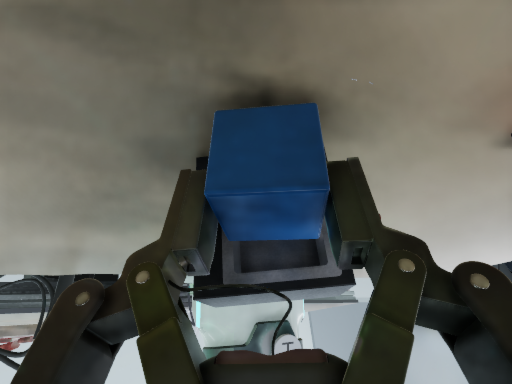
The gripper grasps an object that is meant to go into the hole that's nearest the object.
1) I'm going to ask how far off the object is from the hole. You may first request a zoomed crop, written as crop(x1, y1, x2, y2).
crop(170, 120, 370, 320)
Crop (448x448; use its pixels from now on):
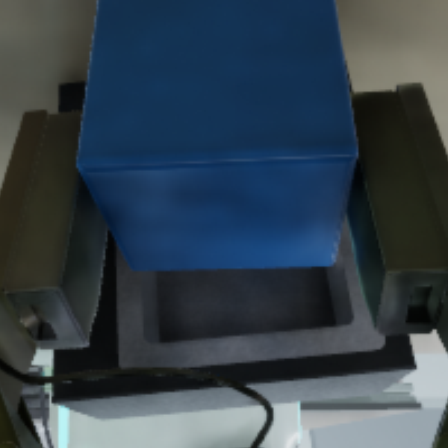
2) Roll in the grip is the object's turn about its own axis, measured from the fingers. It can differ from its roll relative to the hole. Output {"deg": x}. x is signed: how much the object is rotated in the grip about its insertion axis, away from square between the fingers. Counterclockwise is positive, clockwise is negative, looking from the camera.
{"deg": -2}
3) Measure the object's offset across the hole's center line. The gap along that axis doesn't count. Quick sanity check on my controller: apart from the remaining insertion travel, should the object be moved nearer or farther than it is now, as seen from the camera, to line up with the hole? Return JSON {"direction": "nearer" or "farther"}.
{"direction": "nearer"}
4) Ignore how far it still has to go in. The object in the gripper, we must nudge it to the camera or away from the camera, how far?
To the camera, 12.4 mm.
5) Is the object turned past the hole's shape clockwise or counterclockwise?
clockwise
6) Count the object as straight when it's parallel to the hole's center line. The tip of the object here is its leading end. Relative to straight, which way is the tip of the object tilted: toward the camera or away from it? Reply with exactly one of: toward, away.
toward
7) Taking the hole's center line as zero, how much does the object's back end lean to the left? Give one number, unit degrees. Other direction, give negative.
1
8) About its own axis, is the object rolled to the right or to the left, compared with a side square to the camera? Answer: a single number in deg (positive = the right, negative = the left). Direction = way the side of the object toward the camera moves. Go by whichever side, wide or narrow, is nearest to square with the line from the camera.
-5
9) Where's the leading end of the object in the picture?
[229, 182]
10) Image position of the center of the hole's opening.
[236, 235]
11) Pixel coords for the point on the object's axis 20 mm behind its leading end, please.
[223, 139]
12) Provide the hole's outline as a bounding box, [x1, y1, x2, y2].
[135, 139, 355, 345]
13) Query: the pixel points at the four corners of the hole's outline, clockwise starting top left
[135, 160], [319, 139], [355, 324], [143, 345]
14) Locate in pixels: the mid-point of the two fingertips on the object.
[220, 117]
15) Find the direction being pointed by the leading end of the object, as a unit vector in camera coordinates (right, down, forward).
[0.11, 0.53, 0.84]
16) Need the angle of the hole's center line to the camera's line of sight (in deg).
20
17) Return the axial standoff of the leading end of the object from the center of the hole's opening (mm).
5.9
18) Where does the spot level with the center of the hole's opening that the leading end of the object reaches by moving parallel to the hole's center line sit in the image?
[230, 191]
